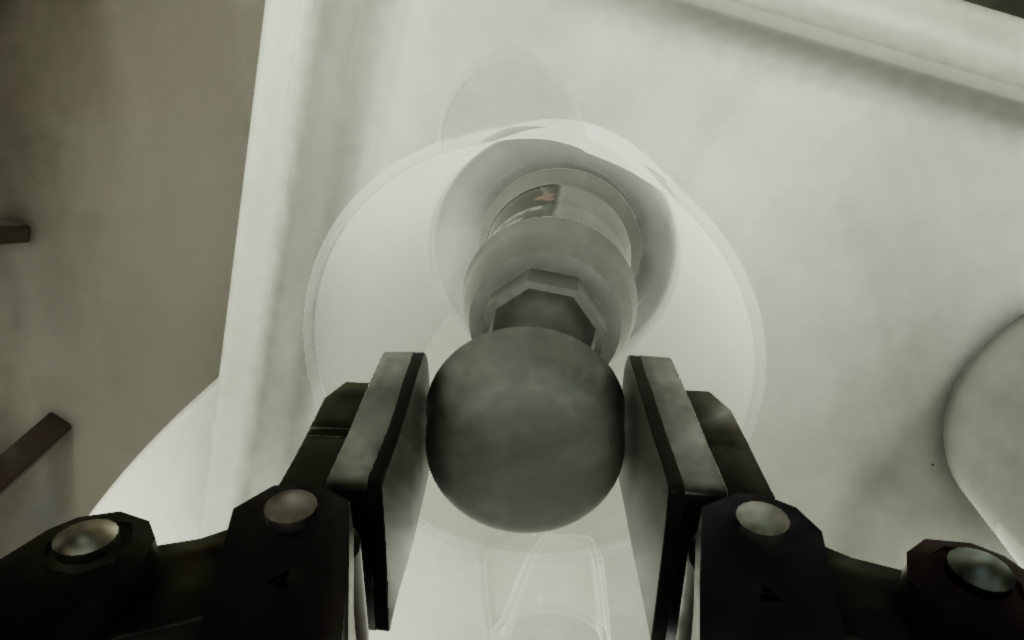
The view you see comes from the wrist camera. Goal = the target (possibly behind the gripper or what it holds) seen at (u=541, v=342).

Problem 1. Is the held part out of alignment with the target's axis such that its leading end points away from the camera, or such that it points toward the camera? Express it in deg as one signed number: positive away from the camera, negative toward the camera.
-1

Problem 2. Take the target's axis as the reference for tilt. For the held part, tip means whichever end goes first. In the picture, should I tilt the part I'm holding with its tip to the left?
No

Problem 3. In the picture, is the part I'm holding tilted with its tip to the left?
Yes

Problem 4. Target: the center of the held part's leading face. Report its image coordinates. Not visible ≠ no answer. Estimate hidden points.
(525, 418)

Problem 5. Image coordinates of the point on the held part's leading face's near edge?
(543, 327)

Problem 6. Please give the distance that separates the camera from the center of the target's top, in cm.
14.4 cm

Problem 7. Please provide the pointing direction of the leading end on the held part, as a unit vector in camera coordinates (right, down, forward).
[0.03, -0.40, 0.92]

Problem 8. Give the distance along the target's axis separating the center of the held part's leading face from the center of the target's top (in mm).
31

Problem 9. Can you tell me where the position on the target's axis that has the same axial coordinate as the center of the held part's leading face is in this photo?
(526, 417)

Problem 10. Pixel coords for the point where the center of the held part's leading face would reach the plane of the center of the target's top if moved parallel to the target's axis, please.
(540, 342)

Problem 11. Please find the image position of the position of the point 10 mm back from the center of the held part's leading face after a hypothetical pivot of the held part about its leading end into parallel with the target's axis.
(518, 451)
